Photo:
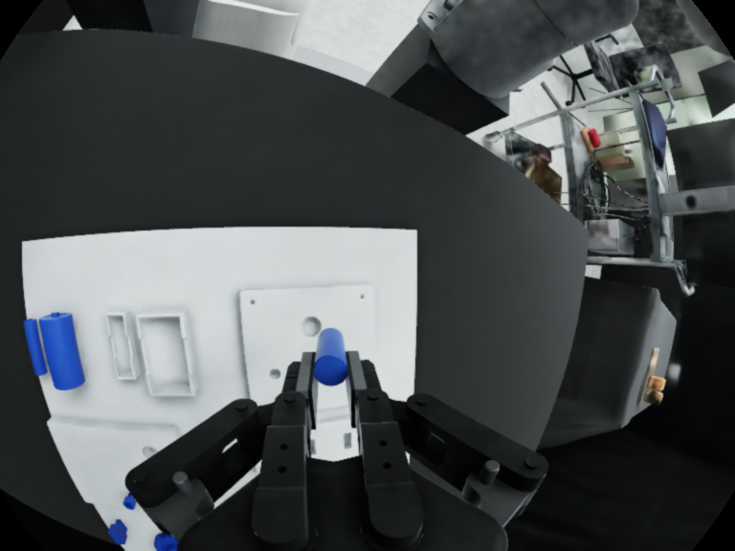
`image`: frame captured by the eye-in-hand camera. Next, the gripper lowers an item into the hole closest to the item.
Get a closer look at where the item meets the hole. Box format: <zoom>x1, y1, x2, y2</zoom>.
<zoom>280, 250, 420, 390</zoom>
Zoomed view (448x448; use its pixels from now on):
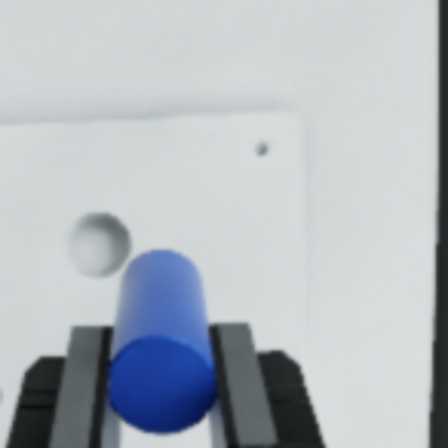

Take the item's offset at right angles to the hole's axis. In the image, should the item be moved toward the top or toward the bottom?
Bottom

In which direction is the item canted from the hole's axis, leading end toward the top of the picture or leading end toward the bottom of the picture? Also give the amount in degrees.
up, 1°

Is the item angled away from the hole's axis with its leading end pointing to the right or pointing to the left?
right

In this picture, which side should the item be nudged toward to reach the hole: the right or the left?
It should be nudged toward the left.

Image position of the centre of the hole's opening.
x=97, y=246

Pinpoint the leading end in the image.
x=161, y=288

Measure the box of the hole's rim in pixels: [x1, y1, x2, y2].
[64, 212, 130, 278]

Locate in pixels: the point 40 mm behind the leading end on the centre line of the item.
x=161, y=364

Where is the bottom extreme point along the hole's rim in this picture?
x=98, y=278

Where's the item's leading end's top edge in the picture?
x=160, y=248

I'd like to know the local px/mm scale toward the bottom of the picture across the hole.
3.8

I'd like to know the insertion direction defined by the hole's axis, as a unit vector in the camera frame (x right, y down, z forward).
[-0.38, -0.06, 0.92]

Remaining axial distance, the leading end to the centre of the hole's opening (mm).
Can't tell exactly at this size: probably 38 to 63 mm. A closer look would settle it.

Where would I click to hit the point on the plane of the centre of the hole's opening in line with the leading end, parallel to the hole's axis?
x=102, y=227
